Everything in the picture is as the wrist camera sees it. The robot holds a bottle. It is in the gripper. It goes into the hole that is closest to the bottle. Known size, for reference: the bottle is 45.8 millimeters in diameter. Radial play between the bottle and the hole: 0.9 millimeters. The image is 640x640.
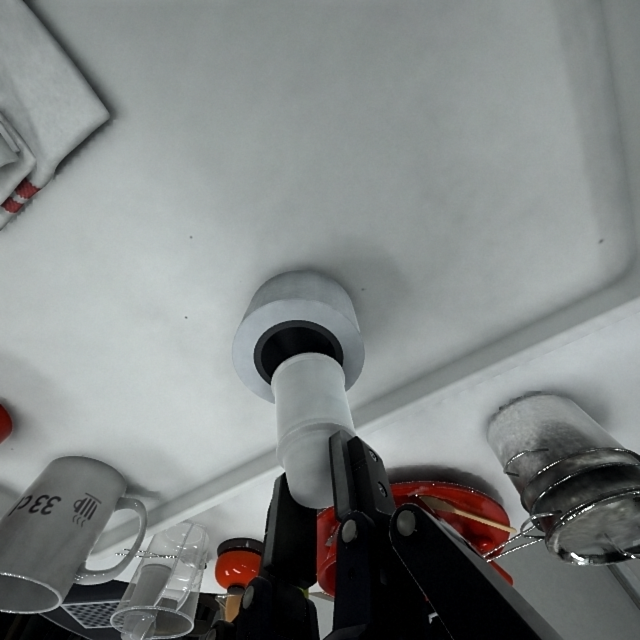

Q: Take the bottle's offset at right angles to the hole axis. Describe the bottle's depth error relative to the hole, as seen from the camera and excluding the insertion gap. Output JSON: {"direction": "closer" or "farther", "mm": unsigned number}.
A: {"direction": "farther", "mm": 11}
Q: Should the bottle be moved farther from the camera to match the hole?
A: No
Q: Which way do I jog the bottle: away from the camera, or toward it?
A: toward
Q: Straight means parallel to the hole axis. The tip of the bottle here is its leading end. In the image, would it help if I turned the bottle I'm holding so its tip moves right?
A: Yes
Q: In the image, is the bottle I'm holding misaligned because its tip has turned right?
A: No
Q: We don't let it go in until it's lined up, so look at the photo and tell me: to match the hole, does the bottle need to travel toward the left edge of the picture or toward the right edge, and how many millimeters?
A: Toward the left edge, 7 mm
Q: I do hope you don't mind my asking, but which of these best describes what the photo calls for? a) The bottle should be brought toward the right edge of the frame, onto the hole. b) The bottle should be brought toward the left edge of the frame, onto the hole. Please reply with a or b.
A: b
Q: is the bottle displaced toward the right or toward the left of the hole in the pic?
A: toward the right
